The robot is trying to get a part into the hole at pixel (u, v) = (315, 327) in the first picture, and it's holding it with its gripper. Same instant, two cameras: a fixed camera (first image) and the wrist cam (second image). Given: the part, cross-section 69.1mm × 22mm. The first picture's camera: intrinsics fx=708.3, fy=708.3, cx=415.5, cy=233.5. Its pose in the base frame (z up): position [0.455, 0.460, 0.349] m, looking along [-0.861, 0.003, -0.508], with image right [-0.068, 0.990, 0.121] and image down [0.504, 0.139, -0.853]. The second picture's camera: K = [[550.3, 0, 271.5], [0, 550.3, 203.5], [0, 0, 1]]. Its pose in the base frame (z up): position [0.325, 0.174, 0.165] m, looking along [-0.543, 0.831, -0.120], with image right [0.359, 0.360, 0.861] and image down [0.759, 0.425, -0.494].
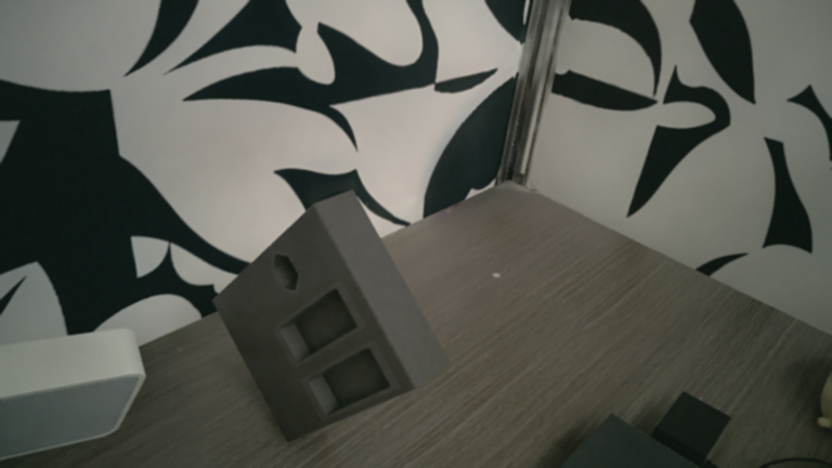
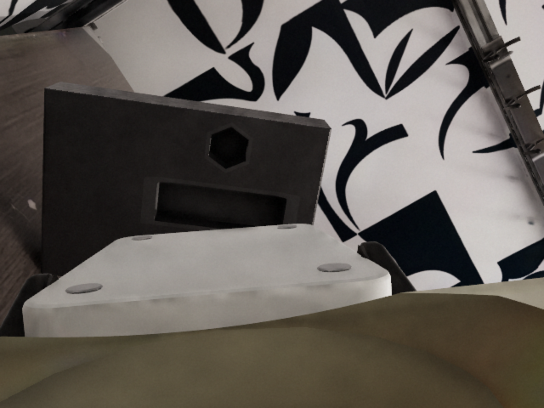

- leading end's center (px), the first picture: [126, 382]
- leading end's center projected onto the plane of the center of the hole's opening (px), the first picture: [300, 299]
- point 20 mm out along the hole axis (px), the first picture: [286, 342]
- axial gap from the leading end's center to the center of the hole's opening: 100 mm
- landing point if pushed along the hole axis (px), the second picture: [224, 179]
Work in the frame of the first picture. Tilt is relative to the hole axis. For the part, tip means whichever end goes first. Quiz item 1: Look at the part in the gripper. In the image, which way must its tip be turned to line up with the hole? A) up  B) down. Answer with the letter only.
A
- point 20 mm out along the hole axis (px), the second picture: [219, 222]
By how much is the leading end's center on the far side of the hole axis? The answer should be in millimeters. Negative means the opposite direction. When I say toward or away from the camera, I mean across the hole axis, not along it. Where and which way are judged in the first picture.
1
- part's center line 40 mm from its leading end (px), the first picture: [26, 401]
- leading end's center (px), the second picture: [217, 258]
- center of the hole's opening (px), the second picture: [220, 209]
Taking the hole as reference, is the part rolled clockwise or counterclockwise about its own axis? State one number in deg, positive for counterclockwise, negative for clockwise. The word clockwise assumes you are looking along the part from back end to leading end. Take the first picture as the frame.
11
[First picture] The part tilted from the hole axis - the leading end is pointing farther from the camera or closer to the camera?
closer
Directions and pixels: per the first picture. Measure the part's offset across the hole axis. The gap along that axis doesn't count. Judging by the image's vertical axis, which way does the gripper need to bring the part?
Down
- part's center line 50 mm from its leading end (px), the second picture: [217, 288]
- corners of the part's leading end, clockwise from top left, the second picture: [128, 236], [300, 222], [304, 280], [133, 295]
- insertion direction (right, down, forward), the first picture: [0.67, -0.31, 0.68]
